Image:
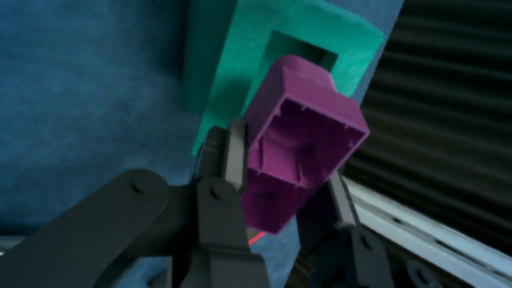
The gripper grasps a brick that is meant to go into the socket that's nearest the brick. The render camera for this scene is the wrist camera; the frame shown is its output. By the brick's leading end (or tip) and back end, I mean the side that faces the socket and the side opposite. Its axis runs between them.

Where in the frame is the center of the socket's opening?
[279, 102]

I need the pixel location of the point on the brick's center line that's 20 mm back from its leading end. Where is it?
[277, 146]

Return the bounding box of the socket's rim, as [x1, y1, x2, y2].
[229, 29, 339, 161]

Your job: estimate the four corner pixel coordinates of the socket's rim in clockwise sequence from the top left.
[272, 29], [339, 54], [285, 161], [229, 143]

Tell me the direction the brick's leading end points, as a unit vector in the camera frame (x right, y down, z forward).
[0.02, -0.63, 0.78]

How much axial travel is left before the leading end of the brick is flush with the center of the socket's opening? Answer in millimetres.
20 mm

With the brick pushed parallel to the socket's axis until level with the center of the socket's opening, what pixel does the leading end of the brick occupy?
[274, 100]

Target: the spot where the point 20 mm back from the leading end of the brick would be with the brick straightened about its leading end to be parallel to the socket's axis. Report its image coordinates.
[277, 141]

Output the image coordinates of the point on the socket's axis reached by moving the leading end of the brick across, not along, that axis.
[281, 121]

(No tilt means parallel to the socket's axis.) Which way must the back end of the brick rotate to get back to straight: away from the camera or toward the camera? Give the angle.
Toward the camera, 7°

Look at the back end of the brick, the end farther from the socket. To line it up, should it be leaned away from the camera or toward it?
Toward it

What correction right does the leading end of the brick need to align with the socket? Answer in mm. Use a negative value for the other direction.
2

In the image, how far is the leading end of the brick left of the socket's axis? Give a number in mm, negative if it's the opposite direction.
2

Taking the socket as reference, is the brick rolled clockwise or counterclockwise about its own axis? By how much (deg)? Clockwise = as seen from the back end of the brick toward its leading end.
6 deg clockwise

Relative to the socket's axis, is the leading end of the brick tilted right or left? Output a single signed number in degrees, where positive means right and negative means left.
1

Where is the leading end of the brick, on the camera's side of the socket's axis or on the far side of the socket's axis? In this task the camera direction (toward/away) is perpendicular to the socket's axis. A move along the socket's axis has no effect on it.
Camera's side

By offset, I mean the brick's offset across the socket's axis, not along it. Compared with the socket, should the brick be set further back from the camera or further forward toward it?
Further back

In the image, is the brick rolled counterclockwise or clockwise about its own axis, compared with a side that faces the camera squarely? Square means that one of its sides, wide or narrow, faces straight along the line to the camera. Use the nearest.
Clockwise
